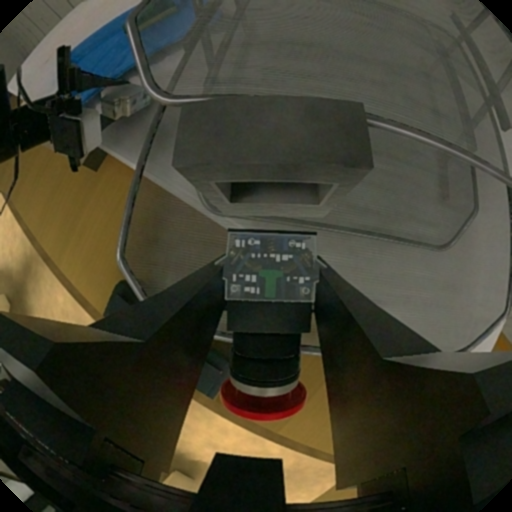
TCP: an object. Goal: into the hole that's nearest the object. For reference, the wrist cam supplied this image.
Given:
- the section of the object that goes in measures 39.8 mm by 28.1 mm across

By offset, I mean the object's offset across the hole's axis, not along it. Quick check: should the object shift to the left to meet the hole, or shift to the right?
It should shift to the right.
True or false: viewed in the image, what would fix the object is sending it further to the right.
True
